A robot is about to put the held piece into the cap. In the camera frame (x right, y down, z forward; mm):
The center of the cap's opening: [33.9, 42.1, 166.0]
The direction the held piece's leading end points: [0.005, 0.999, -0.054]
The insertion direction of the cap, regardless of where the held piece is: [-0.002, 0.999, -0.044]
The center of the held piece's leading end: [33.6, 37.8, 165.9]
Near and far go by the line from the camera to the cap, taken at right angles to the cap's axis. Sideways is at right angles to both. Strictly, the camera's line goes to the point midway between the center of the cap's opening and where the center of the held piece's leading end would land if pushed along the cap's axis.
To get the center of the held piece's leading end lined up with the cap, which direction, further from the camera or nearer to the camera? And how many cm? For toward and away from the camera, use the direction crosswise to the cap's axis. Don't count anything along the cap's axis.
0.04 cm further
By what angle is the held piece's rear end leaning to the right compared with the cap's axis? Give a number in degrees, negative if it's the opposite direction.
-0.5
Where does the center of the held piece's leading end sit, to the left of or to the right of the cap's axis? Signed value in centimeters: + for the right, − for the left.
-0.03
